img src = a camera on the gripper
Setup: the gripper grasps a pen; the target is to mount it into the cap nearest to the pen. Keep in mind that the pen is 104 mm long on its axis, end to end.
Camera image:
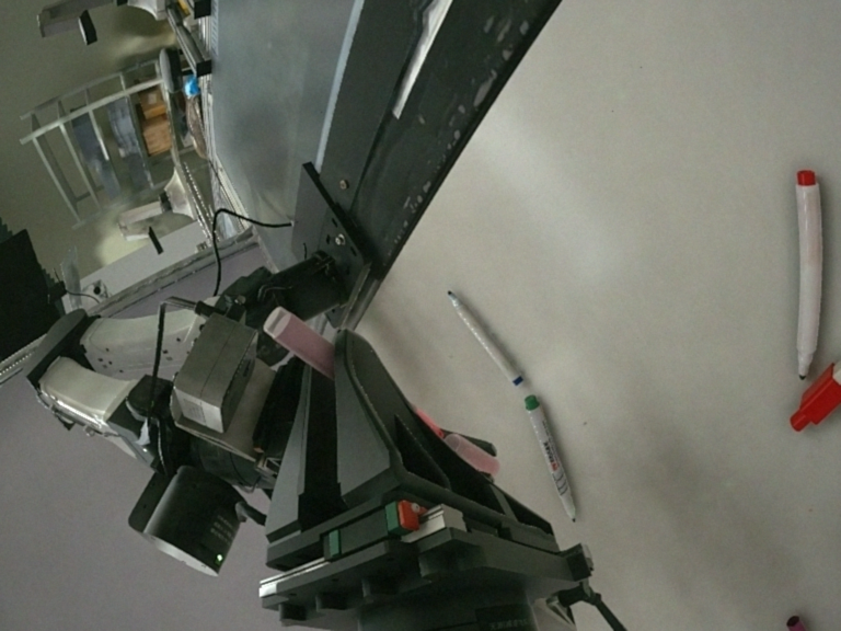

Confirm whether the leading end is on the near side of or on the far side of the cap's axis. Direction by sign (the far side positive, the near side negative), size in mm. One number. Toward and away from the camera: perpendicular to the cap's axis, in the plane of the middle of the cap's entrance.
-5.9
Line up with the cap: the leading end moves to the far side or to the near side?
Far side
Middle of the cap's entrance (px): (451, 443)
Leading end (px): (442, 437)
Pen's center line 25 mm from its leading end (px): (409, 416)
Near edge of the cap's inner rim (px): (457, 447)
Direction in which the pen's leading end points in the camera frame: [0.64, 0.58, 0.51]
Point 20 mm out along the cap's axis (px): (428, 428)
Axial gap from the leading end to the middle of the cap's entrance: 14.1 mm
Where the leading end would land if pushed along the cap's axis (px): (458, 447)
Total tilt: 0.4 degrees
